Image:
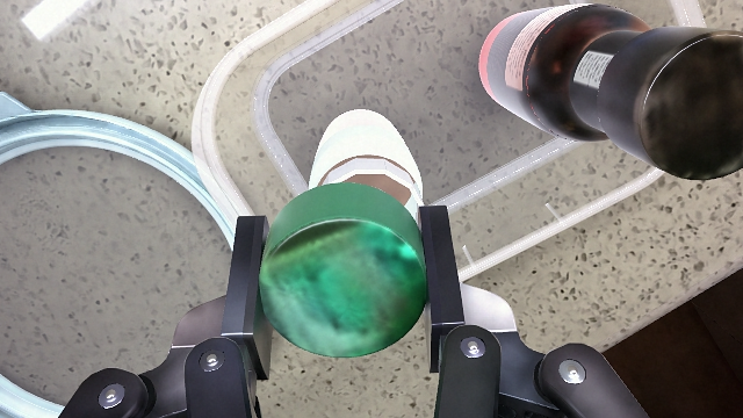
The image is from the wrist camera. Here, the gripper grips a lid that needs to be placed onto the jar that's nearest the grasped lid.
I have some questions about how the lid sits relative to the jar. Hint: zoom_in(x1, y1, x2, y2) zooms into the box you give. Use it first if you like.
zoom_in(180, 90, 500, 410)
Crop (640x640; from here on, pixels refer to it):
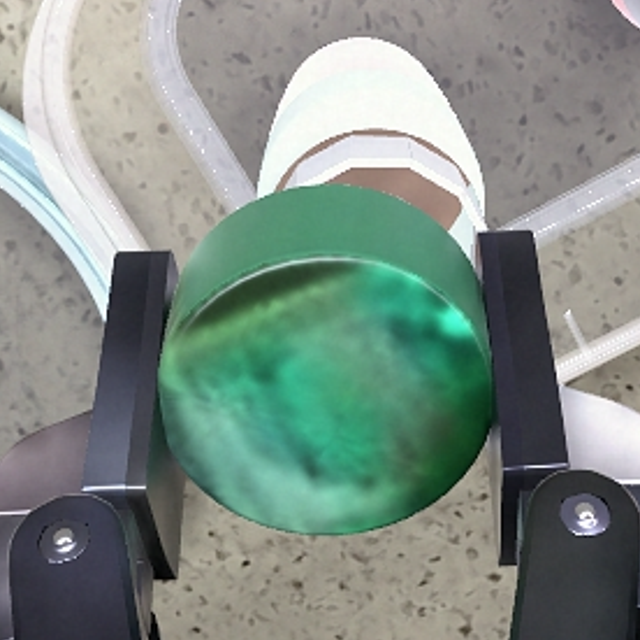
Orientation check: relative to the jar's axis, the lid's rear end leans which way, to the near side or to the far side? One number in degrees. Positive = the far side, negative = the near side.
+10.6
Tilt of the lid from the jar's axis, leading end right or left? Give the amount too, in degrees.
0.8° right
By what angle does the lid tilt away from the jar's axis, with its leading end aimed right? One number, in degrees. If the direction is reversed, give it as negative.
+0.8
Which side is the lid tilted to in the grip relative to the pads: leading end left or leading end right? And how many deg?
0.2° right
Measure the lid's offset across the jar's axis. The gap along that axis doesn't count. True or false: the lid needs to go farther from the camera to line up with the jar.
True
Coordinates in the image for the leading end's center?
(329, 326)
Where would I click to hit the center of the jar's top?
(378, 268)
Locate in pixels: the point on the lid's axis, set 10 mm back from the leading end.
(328, 370)
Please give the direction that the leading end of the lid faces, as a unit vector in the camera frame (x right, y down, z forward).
[-0.02, -0.48, 0.88]
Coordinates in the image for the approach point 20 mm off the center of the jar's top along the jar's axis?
(382, 316)
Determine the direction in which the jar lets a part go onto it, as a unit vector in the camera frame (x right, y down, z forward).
[-0.03, -0.31, 0.95]
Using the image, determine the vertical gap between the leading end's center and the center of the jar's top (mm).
29
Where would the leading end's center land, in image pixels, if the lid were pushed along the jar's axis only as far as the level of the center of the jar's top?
(331, 254)
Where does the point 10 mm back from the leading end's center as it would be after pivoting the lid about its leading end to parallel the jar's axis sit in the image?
(328, 357)
